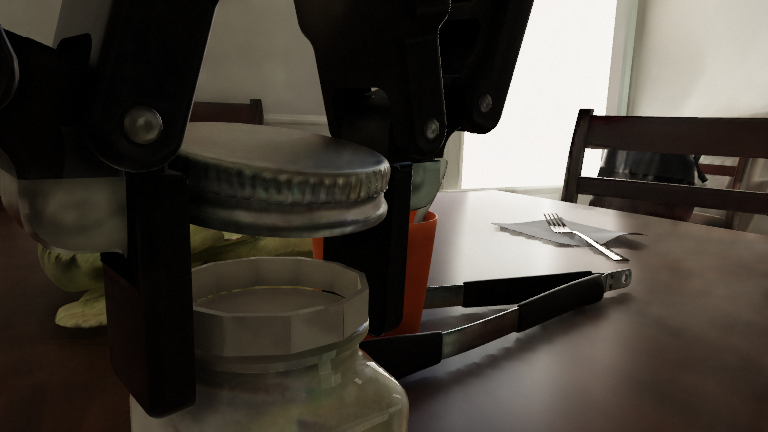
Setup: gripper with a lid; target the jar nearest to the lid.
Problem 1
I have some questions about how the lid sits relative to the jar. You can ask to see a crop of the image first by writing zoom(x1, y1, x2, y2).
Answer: zoom(120, 2, 550, 432)
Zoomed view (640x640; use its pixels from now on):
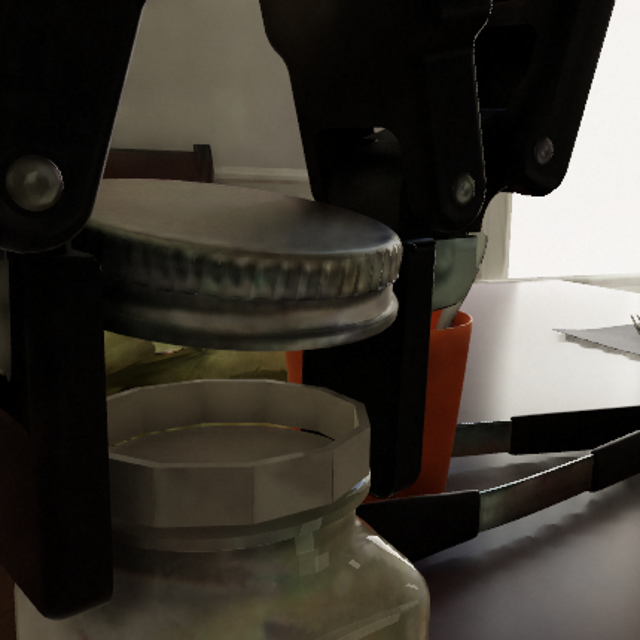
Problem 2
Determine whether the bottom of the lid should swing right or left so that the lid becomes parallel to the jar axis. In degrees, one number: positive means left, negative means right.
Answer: -6
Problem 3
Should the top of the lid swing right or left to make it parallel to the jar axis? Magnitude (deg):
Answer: 6° left
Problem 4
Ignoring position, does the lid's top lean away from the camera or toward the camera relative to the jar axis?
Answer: toward
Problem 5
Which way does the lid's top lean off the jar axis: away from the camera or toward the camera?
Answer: toward
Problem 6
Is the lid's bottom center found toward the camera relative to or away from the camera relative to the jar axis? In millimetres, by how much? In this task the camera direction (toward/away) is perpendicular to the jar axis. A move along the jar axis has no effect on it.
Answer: 0.4 mm away
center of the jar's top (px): x=222, y=415
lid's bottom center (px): x=221, y=289
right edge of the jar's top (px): x=368, y=410
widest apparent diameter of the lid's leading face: 371 px
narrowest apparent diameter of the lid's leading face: 104 px
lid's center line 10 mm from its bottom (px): x=230, y=211
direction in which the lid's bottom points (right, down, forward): [-0.16, 0.94, 0.29]
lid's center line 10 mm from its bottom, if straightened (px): x=221, y=209
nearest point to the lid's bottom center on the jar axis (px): x=221, y=290
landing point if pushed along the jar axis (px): x=222, y=414
